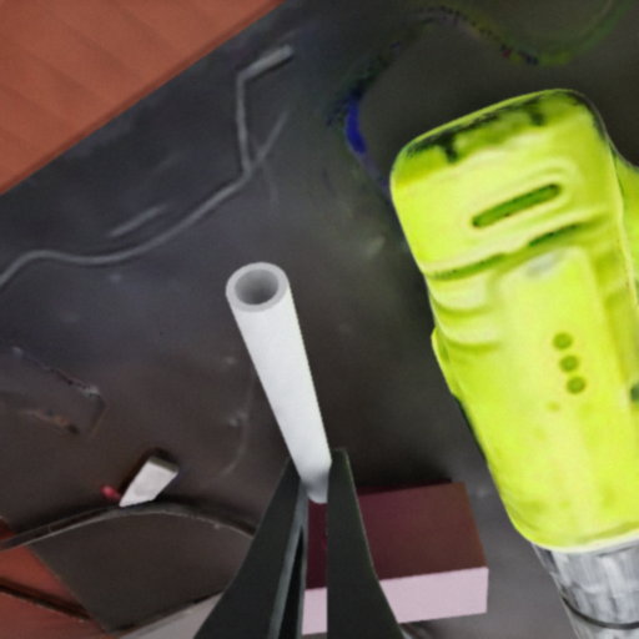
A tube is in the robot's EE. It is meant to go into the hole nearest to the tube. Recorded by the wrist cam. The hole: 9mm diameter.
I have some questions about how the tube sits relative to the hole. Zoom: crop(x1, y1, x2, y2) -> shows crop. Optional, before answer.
crop(230, 410, 440, 620)
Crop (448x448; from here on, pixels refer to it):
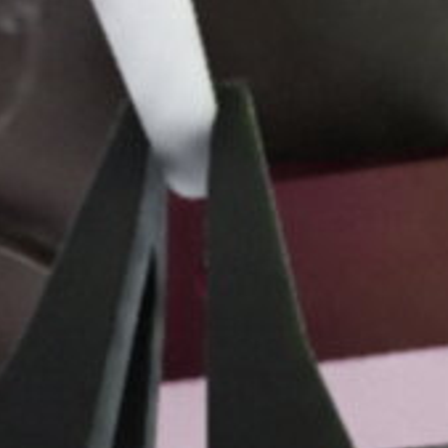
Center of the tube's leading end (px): [195, 163]
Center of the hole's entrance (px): [230, 273]
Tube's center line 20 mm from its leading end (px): [175, 101]
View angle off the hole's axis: 27.2°
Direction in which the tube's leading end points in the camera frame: [0.10, 0.57, 0.82]
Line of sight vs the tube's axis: 18.3°
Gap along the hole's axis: 26.0 mm
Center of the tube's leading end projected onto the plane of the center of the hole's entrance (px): [231, 270]
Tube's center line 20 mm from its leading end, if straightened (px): [160, 60]
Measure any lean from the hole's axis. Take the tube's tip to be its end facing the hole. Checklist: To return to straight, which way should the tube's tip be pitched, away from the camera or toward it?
The tip should be pitched 14.1° toward the camera.
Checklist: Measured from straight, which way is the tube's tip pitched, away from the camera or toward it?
The tip is pitched 14.1° away from the camera.
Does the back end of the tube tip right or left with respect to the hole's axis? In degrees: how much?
0.3° right
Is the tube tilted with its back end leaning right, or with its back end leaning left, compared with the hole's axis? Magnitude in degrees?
0.3° right
